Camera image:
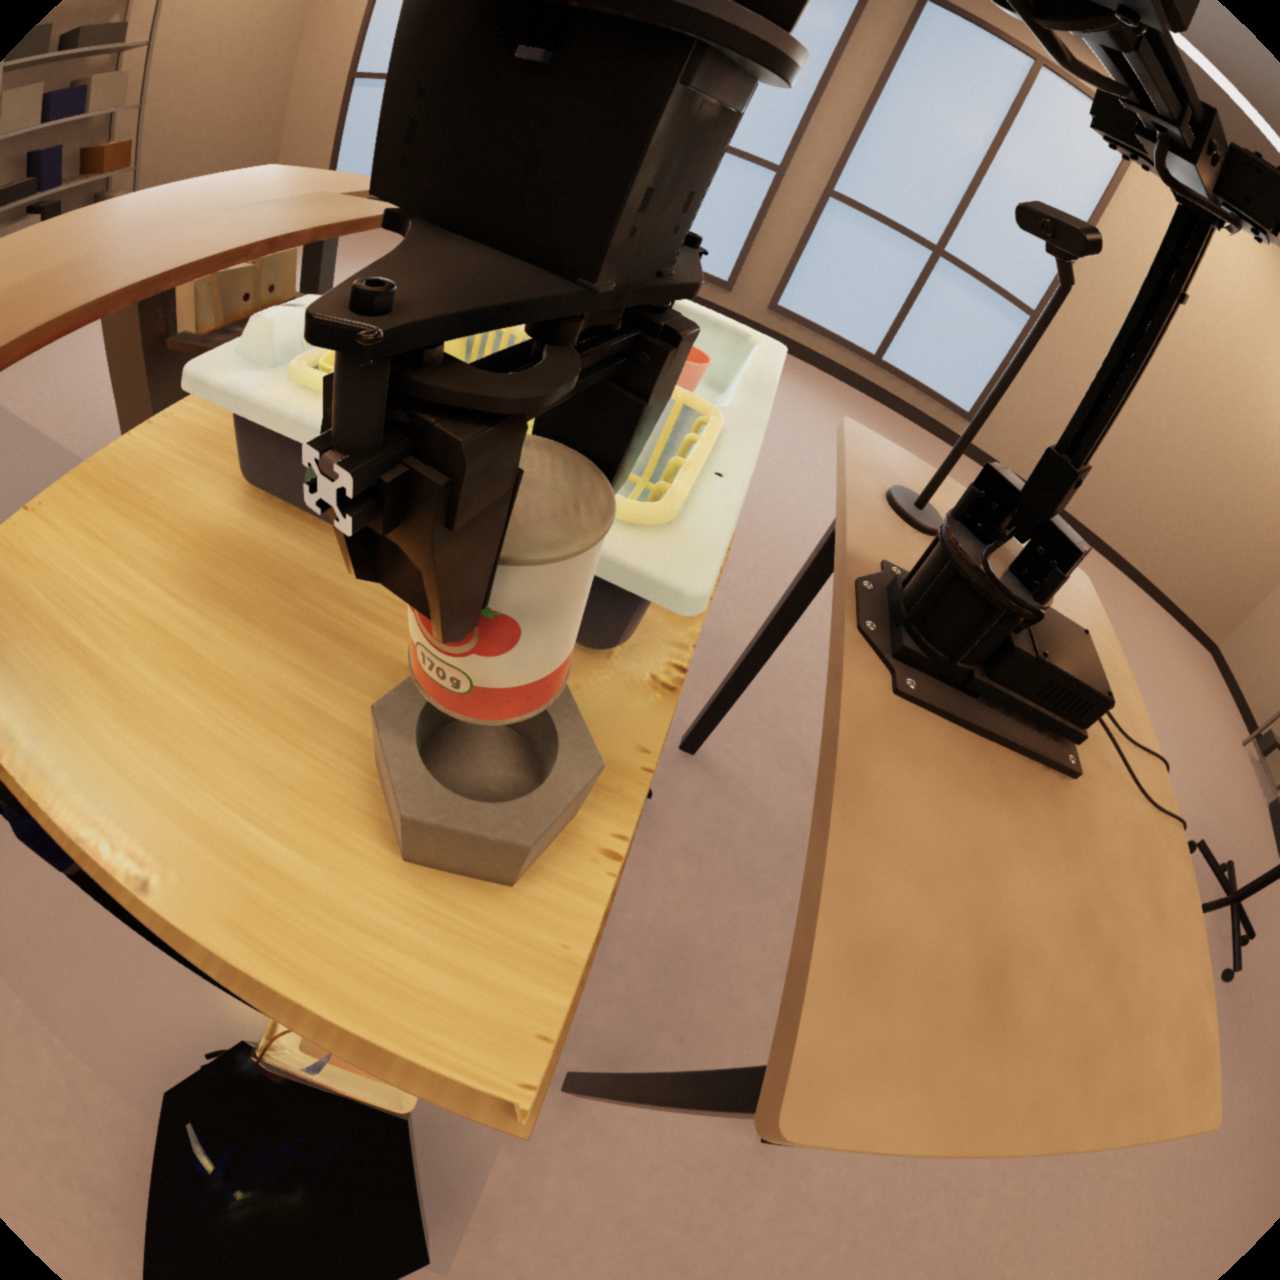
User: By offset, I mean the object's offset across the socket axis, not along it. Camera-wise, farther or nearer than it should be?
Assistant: Farther
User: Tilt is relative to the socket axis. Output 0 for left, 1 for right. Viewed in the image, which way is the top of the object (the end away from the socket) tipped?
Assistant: 0
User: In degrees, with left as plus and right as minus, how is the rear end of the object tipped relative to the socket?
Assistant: +4°
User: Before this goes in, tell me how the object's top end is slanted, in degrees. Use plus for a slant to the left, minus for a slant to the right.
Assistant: +4°
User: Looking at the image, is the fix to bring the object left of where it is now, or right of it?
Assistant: The fix is to bring it right.
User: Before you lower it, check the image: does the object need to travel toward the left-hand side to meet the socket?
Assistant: No
